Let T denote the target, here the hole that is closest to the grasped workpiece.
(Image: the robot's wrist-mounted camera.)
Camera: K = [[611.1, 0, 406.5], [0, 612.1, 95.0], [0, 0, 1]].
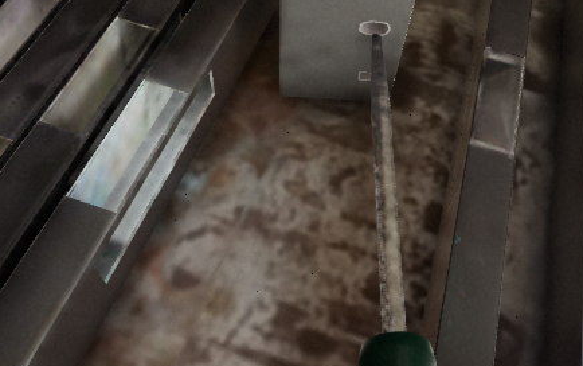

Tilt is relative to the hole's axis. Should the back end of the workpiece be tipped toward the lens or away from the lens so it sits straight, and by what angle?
Away from the lens, 13°
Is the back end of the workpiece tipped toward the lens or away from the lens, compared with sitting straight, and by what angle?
Toward the lens, 13°
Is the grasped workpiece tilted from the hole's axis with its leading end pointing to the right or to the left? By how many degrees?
1° left
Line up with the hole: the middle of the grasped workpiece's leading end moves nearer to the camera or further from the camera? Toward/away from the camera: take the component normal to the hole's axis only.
nearer
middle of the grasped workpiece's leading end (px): [376, 34]
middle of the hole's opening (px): [375, 28]
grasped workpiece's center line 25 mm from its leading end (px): [378, 76]
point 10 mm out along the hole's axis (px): [375, 48]
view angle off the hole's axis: 49°
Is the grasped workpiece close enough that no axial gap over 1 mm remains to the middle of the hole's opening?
yes
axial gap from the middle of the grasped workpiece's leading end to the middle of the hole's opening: 0.7 mm
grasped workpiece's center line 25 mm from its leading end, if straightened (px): [378, 86]
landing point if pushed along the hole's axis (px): [376, 33]
